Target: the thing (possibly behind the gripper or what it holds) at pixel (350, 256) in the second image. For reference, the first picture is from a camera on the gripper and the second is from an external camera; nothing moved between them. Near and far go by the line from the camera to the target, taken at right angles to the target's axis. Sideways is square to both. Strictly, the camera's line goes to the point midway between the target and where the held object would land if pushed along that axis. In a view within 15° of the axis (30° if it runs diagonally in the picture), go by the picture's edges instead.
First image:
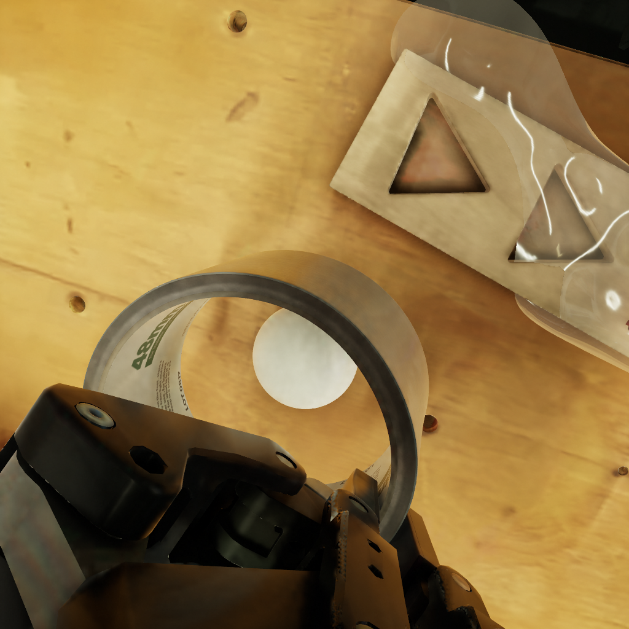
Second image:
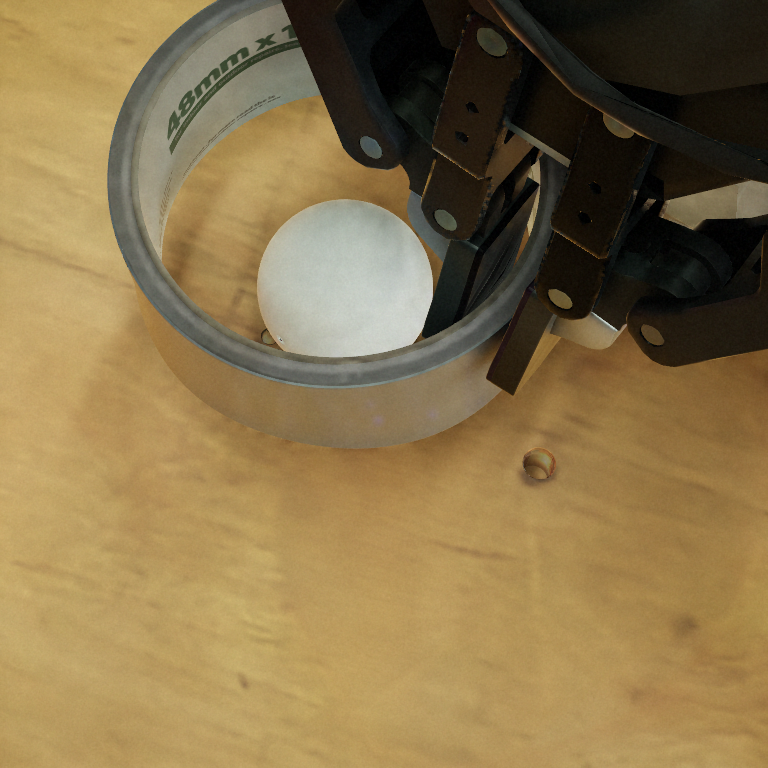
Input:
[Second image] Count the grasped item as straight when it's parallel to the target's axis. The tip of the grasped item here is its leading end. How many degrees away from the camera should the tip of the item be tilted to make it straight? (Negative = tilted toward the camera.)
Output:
-2°

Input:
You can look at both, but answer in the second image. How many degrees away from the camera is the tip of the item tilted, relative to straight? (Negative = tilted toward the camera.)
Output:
2°

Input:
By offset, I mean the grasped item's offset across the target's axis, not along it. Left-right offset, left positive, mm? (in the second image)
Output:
1 mm

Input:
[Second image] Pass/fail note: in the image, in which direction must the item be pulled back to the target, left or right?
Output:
Right

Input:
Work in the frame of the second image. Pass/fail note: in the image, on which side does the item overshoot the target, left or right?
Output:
Left

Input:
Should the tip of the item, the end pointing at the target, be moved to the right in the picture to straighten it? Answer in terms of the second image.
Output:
No

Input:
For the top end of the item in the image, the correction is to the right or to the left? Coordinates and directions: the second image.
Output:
right

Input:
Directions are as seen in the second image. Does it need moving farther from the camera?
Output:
Yes.

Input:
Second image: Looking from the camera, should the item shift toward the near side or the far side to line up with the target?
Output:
Far side
